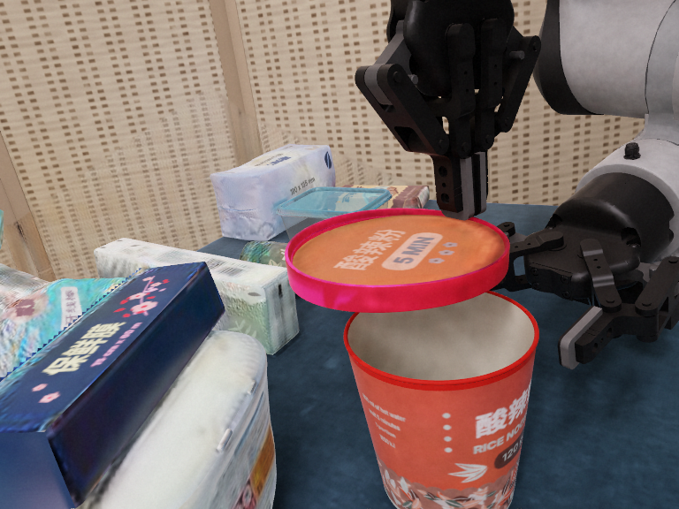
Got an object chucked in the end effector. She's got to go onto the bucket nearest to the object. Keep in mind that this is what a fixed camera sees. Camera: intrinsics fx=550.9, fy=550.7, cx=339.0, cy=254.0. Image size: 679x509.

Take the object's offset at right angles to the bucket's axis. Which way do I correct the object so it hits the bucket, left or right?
right
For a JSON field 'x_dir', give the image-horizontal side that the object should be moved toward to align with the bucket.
right
